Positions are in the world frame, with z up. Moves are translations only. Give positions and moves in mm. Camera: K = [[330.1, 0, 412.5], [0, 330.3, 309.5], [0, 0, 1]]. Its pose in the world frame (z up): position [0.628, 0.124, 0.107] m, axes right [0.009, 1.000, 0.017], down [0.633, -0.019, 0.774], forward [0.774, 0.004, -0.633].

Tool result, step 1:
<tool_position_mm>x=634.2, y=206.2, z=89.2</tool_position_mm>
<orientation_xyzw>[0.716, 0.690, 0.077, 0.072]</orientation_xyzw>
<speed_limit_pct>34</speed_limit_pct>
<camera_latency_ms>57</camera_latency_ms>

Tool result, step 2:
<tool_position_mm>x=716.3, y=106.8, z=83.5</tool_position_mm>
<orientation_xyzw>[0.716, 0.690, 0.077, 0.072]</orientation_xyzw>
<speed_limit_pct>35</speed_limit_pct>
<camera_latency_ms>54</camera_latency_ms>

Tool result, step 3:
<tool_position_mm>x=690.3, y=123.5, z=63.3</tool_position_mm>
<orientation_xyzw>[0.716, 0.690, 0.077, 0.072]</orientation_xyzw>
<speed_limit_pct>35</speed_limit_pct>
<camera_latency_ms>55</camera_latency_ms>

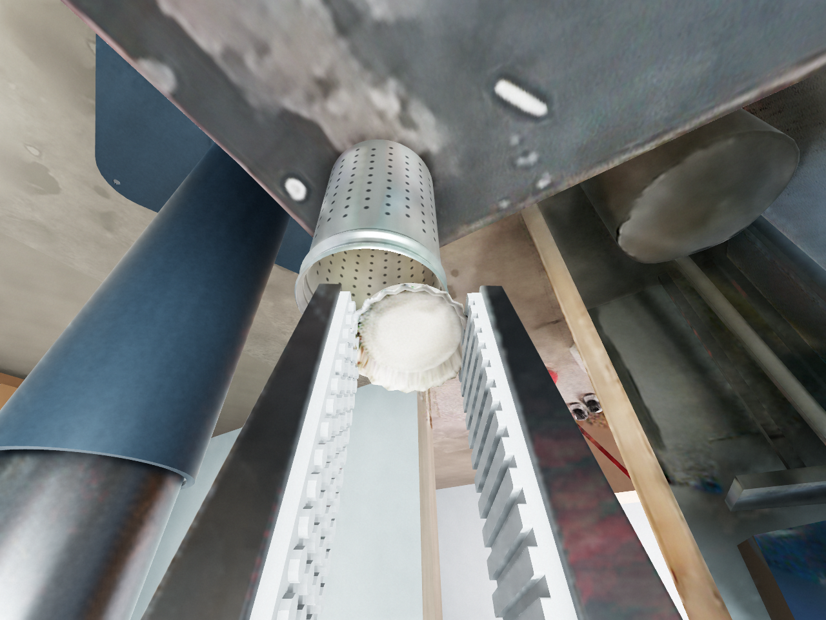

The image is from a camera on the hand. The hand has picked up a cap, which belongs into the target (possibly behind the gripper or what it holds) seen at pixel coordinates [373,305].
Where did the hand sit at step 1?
x=634.2, y=206.2, z=89.2
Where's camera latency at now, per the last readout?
55 ms
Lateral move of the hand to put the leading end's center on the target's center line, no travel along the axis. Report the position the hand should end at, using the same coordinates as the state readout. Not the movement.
x=690.1, y=114.4, z=63.3
